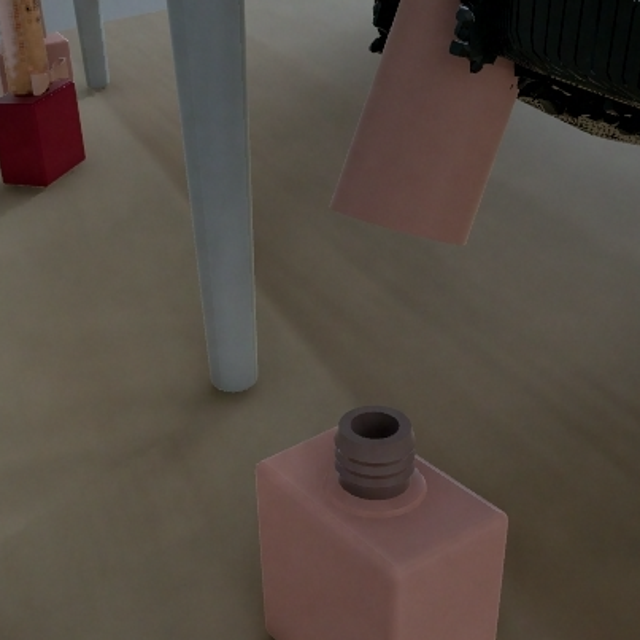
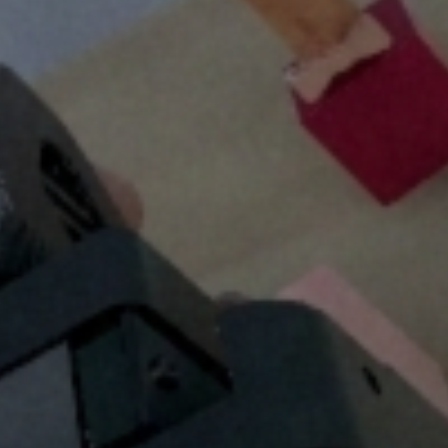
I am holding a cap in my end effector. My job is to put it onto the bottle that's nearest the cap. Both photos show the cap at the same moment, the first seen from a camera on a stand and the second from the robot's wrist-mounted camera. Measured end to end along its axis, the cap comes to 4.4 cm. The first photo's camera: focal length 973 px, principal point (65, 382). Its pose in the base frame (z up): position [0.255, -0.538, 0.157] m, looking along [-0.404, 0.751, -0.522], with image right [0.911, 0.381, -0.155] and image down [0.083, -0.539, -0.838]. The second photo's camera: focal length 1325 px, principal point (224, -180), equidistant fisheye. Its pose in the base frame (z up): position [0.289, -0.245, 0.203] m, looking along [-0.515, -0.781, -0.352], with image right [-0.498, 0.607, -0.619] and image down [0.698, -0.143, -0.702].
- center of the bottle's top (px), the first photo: (374, 425)
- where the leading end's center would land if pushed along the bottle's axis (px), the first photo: (391, 422)
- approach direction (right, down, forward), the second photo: [0.62, 0.70, 0.35]
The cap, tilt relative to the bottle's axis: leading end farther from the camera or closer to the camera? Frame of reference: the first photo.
closer
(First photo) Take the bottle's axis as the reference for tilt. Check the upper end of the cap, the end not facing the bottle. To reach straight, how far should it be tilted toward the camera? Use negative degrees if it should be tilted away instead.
20°
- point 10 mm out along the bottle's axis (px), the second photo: (182, 283)
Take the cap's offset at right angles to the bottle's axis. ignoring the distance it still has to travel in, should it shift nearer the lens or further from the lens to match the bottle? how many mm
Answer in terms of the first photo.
nearer the lens, 1 mm
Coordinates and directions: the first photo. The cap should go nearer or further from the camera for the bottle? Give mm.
Nearer, 1 mm.
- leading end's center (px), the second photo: (94, 223)
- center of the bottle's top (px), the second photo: (220, 315)
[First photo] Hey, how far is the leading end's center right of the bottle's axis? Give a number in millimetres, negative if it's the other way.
+2
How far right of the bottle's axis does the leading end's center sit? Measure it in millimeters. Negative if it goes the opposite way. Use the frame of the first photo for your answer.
+2
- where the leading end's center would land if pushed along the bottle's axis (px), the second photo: (218, 326)
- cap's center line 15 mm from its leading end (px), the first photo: (437, 105)
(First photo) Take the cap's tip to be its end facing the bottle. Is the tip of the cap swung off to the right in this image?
No.
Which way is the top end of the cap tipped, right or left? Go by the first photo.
It's tipped right.
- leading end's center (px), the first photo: (396, 225)
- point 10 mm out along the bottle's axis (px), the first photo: (375, 365)
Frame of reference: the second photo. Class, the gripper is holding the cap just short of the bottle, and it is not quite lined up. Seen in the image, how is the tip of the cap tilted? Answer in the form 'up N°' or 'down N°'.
up 9°
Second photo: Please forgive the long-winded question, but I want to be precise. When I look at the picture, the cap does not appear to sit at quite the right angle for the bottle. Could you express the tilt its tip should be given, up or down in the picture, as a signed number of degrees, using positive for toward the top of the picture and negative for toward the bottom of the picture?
-9°
